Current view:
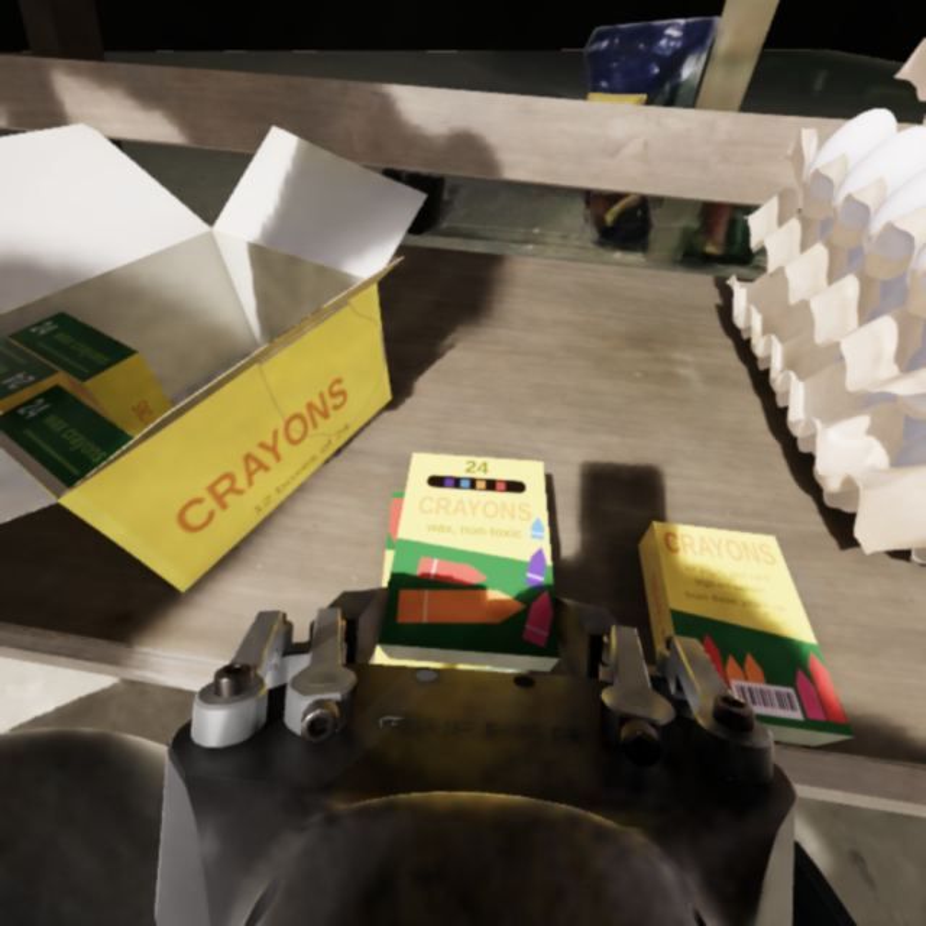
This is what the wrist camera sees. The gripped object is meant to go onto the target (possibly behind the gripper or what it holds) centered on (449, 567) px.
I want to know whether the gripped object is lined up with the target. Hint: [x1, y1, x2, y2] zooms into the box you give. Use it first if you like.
[290, 410, 660, 780]
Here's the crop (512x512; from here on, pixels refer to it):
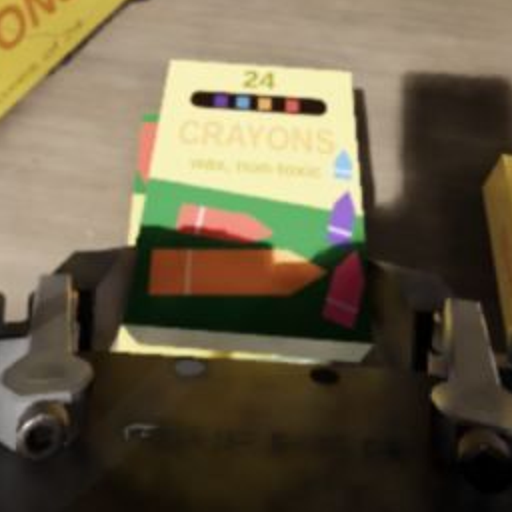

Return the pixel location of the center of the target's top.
(221, 218)

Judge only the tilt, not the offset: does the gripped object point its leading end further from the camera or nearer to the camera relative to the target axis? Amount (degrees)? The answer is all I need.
nearer, 1 deg

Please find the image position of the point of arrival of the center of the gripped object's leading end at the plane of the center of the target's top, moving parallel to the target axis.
(253, 222)

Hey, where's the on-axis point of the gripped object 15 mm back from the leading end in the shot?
(257, 190)

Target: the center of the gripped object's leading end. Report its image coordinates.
(254, 210)

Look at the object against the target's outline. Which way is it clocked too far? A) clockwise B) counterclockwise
A

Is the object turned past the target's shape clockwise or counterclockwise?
clockwise

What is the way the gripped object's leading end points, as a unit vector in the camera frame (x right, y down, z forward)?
[-0.03, 0.64, 0.77]

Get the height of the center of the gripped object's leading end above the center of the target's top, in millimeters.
10.1 mm

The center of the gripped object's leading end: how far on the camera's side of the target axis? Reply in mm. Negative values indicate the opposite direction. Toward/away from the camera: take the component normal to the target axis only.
0.2

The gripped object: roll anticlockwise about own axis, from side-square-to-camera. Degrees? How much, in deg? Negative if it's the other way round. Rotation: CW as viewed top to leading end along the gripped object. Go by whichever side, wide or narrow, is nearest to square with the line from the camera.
3

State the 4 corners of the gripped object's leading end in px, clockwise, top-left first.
(178, 99), (341, 110), (359, 362), (137, 346)

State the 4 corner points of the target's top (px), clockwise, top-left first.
(141, 113), (301, 113), (327, 357), (114, 360)

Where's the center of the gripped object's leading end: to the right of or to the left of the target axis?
right

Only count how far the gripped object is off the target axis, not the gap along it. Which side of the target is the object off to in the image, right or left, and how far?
Right, 11.8 mm
